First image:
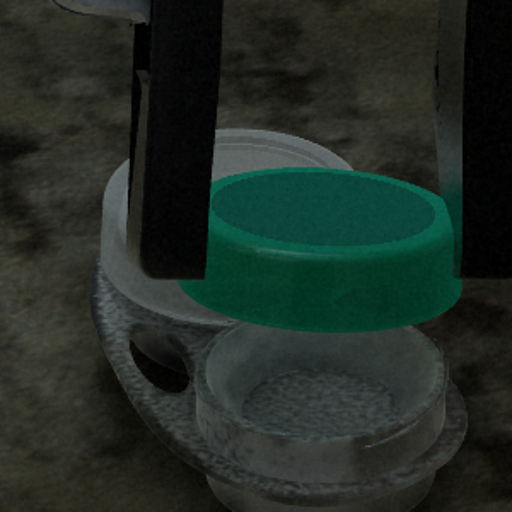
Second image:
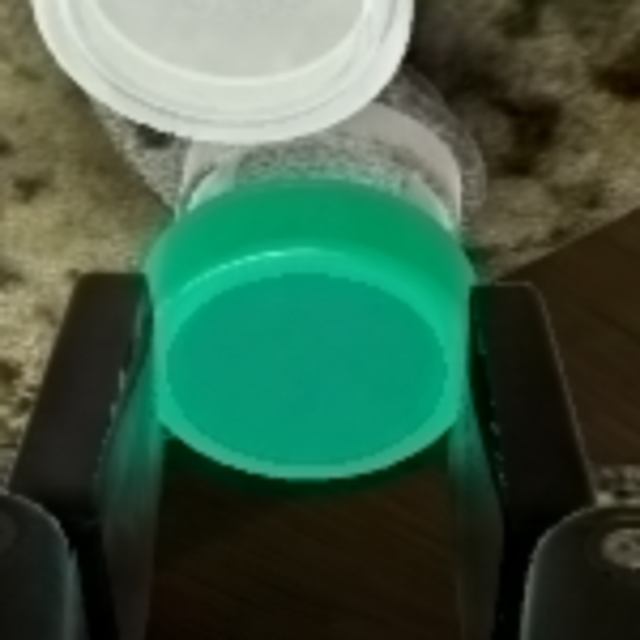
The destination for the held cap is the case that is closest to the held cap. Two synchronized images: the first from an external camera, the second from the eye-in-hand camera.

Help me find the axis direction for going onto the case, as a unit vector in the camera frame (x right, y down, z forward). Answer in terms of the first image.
[-0.02, 0.87, 0.48]
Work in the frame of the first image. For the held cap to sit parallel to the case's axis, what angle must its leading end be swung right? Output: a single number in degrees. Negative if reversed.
3
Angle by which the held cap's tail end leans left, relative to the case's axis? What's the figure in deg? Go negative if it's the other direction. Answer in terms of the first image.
-3
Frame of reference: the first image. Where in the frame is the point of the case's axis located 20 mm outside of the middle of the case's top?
x=321, y=213
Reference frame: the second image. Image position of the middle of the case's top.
x=317, y=232
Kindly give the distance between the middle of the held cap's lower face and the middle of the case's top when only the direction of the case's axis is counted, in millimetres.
10.0
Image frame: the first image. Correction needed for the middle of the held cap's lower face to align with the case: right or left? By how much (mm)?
0.3 mm right
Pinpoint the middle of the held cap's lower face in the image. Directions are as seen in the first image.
x=318, y=283
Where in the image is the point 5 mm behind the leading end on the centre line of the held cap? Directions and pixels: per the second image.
x=307, y=347
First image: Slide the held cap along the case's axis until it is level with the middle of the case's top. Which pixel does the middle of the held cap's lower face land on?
x=318, y=360
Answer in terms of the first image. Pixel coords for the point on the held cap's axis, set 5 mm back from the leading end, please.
x=321, y=240
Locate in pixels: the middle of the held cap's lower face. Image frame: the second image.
x=307, y=308
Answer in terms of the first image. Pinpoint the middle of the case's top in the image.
x=320, y=368
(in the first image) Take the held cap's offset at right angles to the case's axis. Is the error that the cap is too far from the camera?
Yes
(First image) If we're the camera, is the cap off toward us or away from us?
away from us
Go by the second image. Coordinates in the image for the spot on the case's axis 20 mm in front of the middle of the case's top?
x=299, y=412
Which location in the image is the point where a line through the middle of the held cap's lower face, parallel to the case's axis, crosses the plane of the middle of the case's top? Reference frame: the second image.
x=316, y=221
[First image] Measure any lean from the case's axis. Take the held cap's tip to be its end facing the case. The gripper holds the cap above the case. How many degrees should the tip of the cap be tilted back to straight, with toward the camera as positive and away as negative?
-12°
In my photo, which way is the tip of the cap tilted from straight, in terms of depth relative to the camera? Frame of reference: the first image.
Toward the camera
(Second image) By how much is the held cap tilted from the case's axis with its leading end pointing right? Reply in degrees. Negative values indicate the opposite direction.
-3
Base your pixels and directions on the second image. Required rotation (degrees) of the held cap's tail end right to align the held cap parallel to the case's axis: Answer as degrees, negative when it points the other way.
-3
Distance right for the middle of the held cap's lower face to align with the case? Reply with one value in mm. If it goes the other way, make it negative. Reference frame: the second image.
0.2
